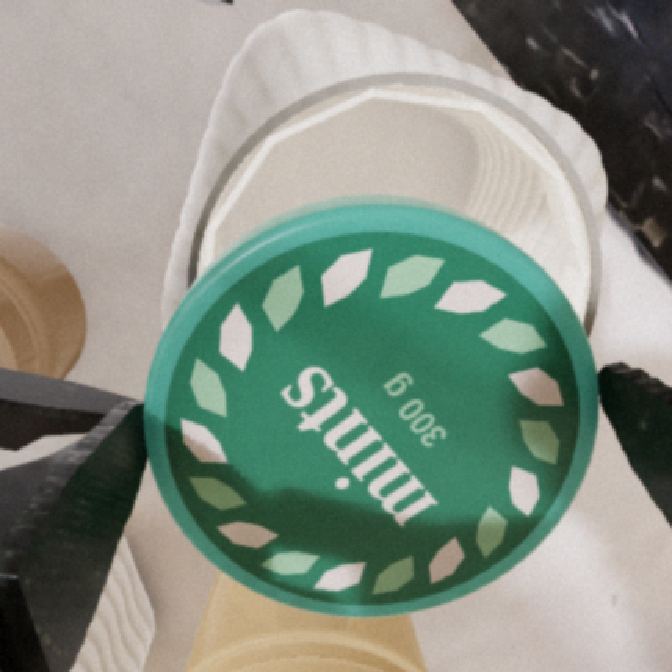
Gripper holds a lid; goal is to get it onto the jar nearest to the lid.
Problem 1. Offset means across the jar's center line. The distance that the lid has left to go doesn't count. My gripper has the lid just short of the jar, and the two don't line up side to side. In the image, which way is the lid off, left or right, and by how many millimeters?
Left, 12.0 mm

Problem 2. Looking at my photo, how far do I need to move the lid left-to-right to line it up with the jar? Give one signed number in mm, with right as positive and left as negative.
+12.0 mm

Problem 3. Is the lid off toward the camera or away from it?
away
